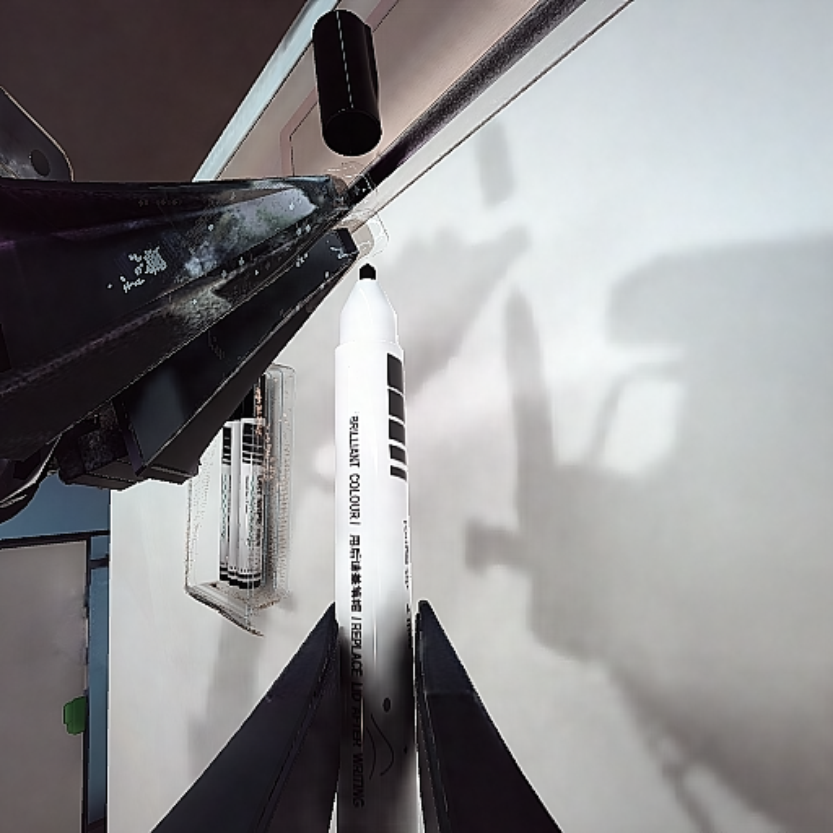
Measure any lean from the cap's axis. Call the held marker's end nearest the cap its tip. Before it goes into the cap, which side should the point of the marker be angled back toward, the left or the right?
It should be angled back toward the left.
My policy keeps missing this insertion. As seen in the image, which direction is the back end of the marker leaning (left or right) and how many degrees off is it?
Left, 5 degrees
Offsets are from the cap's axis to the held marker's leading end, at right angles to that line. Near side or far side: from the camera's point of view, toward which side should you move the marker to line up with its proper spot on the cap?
Near side
